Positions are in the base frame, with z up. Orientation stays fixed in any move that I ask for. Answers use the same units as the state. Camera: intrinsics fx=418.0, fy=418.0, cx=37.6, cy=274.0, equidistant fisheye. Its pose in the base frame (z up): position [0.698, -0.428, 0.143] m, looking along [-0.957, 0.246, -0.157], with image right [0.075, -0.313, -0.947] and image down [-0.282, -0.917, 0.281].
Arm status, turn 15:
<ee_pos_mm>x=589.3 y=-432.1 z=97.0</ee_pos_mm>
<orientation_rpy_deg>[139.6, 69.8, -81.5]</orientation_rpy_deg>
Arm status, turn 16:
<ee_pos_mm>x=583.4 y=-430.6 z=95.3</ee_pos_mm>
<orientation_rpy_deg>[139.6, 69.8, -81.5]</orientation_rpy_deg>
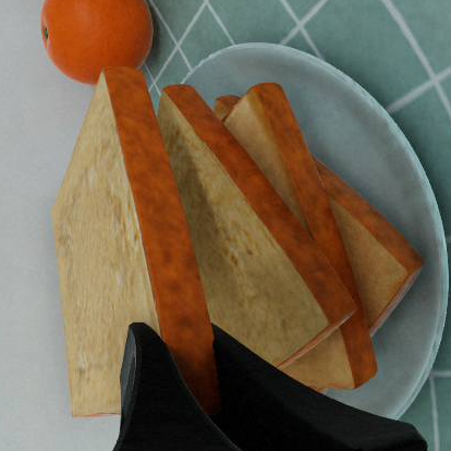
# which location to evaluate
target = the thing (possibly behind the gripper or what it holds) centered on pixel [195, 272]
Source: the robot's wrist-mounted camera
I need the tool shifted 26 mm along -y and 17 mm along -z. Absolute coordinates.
x=583.4 y=-456.6 z=78.3

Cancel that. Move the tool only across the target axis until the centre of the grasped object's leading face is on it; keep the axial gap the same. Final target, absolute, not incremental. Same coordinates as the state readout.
x=575.4 y=-439.6 z=95.3
